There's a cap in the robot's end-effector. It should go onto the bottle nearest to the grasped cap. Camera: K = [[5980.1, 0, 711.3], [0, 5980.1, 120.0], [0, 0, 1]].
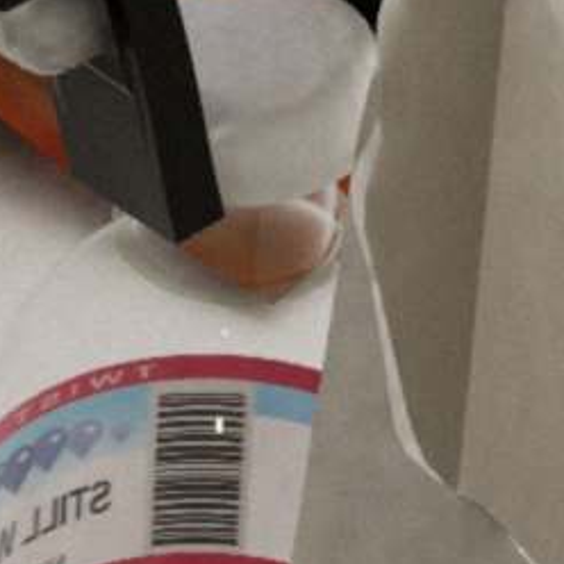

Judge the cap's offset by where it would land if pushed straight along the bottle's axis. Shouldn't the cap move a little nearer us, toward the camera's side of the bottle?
Yes
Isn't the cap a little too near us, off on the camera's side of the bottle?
No
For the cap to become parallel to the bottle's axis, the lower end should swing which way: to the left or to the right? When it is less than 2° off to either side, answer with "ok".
left
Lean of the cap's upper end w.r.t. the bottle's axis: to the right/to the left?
left
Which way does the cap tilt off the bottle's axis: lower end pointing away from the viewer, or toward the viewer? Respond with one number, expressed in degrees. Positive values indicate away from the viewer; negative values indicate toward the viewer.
1
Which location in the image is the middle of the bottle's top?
[239, 151]
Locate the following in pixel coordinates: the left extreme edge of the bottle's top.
[138, 145]
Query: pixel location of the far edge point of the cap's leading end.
[265, 48]
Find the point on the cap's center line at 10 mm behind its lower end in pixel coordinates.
[250, 57]
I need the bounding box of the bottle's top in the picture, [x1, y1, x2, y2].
[139, 90, 339, 213]
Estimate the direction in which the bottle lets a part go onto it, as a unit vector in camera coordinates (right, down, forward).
[-0.09, 0.79, 0.61]
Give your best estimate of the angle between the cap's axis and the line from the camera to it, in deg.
51°
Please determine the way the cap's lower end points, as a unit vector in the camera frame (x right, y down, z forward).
[0.07, 0.77, 0.63]
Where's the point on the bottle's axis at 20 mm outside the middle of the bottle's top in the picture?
[246, 8]
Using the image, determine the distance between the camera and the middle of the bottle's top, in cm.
67.4 cm
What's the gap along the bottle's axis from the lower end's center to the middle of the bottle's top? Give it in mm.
2.6 mm
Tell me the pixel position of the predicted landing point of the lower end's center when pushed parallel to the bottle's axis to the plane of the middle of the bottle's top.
[260, 145]
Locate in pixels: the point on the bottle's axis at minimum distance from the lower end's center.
[240, 132]
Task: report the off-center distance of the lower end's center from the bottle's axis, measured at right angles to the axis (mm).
2.7 mm
